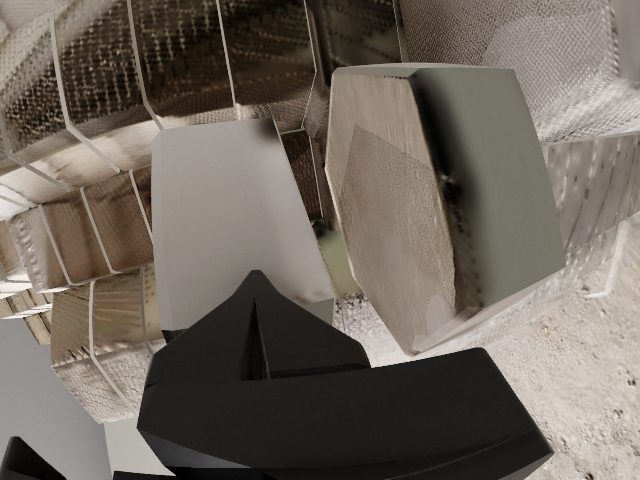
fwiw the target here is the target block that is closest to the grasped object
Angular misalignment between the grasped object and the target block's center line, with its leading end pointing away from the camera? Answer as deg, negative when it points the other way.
8
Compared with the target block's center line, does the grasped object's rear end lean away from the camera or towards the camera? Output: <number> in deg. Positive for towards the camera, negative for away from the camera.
8
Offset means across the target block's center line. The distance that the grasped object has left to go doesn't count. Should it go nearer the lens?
Yes
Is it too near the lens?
No
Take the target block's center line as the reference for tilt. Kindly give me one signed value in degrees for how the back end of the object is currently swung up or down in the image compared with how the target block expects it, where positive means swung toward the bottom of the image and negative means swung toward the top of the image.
-5°
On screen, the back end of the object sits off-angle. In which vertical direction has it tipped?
Up
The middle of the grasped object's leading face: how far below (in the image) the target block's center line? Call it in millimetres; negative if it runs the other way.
27.0
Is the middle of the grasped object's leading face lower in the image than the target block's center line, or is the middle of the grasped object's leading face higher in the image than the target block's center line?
lower
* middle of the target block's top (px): (371, 212)
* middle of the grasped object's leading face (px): (280, 275)
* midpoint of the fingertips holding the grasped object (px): (256, 282)
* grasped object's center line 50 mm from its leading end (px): (213, 287)
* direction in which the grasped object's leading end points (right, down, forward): [0.93, -0.16, 0.32]
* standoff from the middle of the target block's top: 71.4 mm
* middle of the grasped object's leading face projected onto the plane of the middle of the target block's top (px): (369, 250)
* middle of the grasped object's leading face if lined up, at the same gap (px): (272, 237)
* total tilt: 9°
